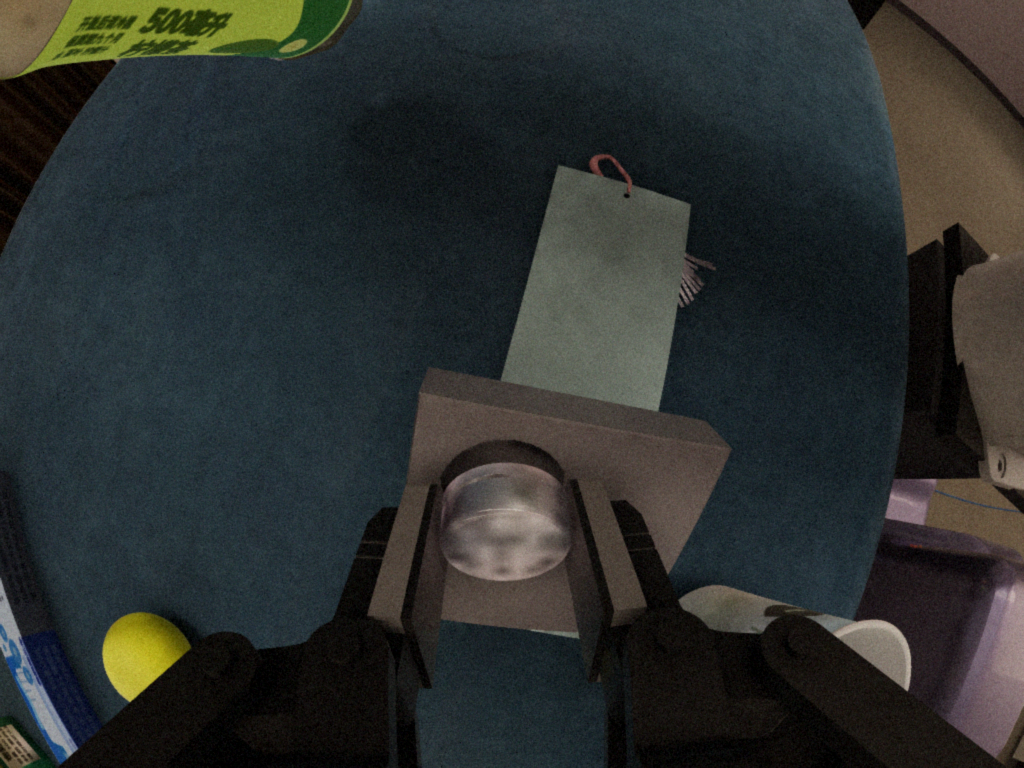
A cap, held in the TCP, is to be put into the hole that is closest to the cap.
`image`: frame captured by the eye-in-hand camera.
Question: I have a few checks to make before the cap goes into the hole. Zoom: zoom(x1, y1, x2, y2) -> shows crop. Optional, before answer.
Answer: zoom(370, 340, 630, 600)
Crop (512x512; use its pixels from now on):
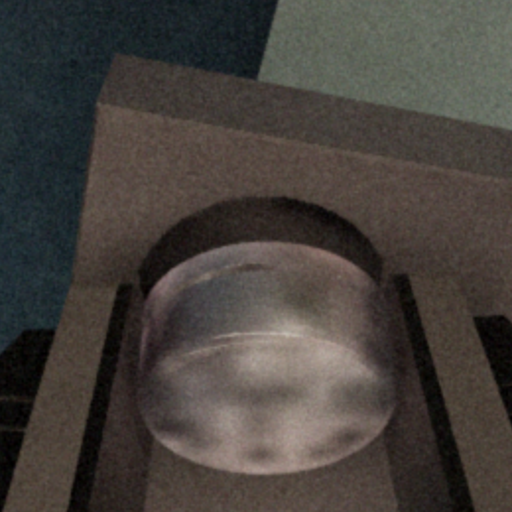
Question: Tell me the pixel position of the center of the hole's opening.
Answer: (262, 309)
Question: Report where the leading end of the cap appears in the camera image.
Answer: (265, 326)
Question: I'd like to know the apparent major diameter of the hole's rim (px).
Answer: 259 px
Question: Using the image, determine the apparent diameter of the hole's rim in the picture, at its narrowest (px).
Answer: 208 px
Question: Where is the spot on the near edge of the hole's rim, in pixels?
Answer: (256, 196)
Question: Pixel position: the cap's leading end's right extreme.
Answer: (388, 321)
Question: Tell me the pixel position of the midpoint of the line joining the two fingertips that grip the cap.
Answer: (266, 383)
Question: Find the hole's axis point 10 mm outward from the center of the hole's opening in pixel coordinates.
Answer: (265, 363)
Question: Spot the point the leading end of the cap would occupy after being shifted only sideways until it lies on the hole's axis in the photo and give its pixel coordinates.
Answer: (263, 330)
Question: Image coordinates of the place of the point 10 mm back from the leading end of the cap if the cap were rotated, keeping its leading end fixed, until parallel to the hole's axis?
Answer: (268, 384)
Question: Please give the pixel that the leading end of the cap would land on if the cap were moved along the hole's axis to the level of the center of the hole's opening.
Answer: (264, 306)
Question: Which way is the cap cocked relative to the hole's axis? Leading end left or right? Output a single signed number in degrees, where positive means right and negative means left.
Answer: 1
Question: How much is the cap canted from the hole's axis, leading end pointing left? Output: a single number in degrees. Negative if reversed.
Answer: -1
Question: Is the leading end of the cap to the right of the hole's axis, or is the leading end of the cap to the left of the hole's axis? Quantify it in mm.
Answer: 0 mm
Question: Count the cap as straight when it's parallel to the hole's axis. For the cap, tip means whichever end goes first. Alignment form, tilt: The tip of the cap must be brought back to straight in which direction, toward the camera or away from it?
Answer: The tip must be brought back 13° away from the camera.
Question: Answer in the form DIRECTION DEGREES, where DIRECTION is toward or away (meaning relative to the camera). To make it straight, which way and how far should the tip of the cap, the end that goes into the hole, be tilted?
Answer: away 13
